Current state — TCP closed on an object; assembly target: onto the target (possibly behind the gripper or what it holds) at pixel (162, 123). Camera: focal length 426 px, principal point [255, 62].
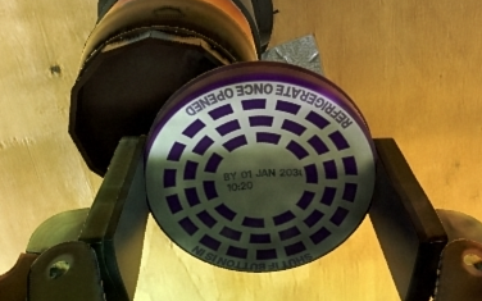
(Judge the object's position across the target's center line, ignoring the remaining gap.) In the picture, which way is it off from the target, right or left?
right
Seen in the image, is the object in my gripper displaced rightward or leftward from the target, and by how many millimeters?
Rightward, 30 mm
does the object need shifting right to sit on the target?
no
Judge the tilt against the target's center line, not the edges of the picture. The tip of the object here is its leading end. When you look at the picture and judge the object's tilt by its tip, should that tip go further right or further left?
The tip should go further left.
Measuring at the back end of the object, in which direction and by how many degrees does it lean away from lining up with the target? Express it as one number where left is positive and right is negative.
+4°
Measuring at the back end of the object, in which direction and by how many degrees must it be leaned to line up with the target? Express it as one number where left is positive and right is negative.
-4°
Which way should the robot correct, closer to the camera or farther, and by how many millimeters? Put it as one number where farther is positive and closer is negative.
-2 mm
